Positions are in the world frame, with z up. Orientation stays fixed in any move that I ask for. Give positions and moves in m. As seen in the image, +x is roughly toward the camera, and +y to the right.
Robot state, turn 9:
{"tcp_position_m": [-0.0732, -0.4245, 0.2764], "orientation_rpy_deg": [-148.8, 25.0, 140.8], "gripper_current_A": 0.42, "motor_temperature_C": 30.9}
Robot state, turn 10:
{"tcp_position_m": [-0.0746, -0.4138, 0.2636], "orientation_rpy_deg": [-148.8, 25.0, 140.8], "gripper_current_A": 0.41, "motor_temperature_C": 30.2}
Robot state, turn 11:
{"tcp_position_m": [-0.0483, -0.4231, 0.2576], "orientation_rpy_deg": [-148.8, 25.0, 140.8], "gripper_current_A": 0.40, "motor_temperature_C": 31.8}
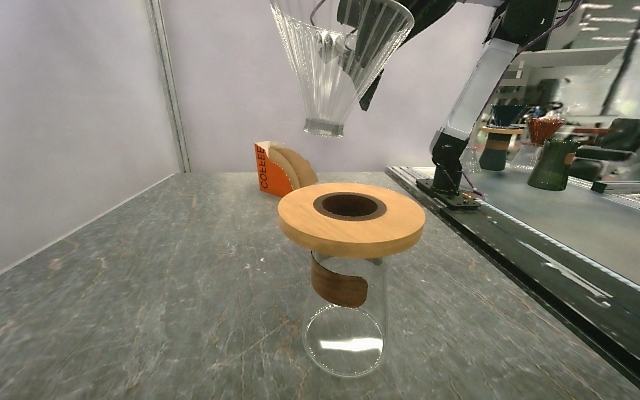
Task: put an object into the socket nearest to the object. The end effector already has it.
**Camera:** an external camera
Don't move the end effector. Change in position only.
[0.0000, 0.0000, 0.0000]
